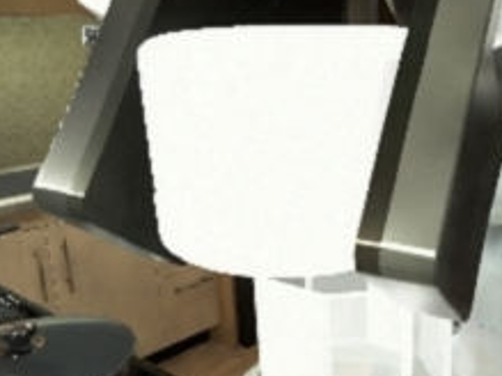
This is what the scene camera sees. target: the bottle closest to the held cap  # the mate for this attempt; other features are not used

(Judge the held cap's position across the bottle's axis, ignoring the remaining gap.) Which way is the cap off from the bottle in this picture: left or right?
left

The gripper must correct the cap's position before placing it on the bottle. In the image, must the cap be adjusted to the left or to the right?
To the right

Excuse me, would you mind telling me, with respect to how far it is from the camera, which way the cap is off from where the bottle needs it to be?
Too near the camera

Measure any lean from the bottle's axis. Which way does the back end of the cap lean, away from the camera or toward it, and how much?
Toward the camera, 7 degrees.

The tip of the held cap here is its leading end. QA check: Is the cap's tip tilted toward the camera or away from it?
The tip is tilted 7° away from the camera.

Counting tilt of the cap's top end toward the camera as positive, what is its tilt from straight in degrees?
7°
